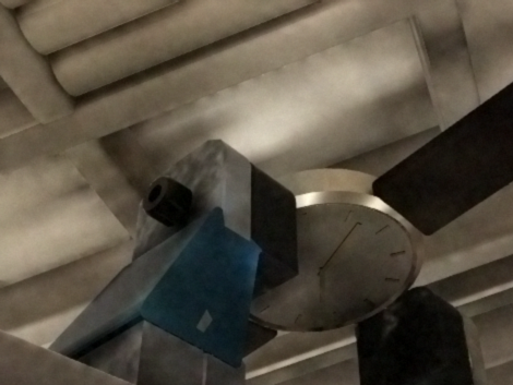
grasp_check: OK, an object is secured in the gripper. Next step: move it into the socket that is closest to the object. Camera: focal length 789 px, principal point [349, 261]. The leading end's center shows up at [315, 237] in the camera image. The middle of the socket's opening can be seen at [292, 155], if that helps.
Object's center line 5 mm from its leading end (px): [319, 259]
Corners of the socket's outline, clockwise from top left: [98, 139], [417, 15], [460, 169], [194, 266]
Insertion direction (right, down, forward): [-0.19, -0.73, 0.65]
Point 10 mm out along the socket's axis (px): [299, 186]
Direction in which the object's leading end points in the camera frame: [-0.17, -0.74, 0.65]
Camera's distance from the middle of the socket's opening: 17.6 cm
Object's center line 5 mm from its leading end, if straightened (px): [320, 259]
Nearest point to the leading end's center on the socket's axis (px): [324, 297]
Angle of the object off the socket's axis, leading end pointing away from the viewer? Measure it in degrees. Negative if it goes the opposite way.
0
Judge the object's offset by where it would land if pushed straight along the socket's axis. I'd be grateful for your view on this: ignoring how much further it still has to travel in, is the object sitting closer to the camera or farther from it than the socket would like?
closer
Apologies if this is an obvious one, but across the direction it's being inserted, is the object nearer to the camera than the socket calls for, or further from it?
nearer
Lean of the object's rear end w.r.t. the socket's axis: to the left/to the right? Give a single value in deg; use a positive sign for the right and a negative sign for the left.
-2
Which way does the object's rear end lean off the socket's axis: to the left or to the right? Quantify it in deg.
Left, 2°
